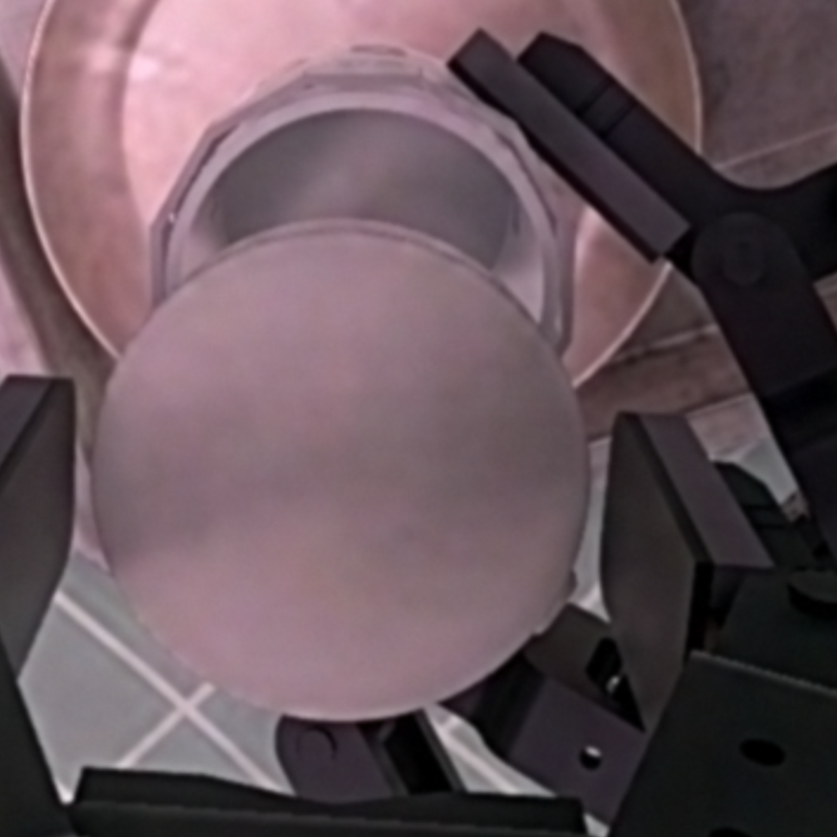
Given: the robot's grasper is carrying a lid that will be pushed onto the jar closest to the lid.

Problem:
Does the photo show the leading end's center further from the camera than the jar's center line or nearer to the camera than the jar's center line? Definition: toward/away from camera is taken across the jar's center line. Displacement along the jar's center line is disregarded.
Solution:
Further
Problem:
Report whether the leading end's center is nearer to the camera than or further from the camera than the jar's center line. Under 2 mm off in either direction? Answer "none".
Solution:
Further
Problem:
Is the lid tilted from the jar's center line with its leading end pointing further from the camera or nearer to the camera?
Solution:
Further
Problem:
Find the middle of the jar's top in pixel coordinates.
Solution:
[361, 287]
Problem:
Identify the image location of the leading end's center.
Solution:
[355, 461]
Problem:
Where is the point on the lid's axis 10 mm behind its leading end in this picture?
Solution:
[355, 487]
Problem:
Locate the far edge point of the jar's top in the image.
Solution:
[360, 473]
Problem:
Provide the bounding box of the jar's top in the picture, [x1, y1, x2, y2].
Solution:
[168, 92, 559, 469]
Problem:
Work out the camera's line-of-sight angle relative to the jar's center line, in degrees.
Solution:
16
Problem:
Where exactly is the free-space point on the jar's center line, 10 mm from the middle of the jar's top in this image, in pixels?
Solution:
[361, 313]
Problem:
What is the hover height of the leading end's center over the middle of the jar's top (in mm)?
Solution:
7.0
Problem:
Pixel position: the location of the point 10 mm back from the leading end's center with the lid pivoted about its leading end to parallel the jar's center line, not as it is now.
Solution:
[355, 499]
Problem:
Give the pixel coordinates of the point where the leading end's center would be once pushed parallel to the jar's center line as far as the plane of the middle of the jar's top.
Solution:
[355, 437]
